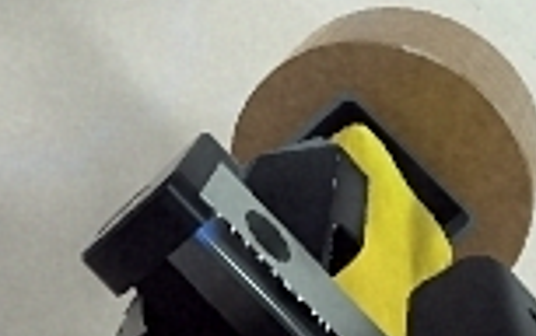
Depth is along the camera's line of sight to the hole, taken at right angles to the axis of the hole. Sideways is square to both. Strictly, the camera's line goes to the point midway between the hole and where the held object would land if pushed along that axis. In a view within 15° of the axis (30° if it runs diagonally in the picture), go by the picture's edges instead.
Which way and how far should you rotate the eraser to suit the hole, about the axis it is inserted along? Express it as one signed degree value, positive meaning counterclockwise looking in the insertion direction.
+12°

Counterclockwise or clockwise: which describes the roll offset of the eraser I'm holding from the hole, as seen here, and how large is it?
Clockwise, 12°.

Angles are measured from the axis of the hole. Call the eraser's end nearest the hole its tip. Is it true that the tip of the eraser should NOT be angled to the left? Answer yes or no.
yes
